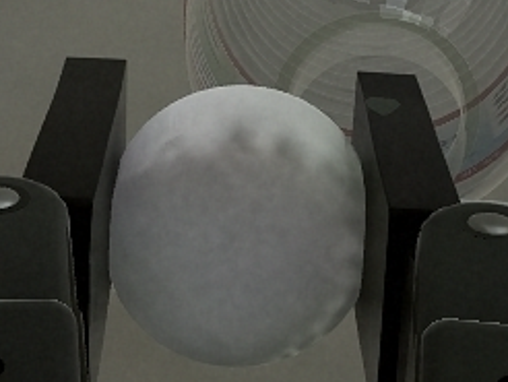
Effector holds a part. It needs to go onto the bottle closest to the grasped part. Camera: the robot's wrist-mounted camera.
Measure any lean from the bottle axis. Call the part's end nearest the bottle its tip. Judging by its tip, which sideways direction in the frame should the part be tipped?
Right
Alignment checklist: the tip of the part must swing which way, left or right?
right
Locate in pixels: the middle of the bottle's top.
[376, 140]
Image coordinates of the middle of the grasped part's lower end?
[240, 206]
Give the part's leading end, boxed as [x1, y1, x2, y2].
[111, 84, 368, 323]
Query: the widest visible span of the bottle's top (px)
179 px
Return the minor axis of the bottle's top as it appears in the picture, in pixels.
167 px
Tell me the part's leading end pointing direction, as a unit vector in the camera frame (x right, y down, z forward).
[-0.06, -0.22, 0.97]
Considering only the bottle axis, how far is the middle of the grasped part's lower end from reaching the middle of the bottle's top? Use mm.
21.7 mm
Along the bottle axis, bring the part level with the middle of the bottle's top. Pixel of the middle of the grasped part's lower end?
[254, 138]
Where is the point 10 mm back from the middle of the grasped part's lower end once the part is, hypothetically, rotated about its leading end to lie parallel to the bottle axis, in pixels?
[232, 245]
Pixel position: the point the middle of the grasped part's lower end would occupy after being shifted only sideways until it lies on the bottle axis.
[379, 208]
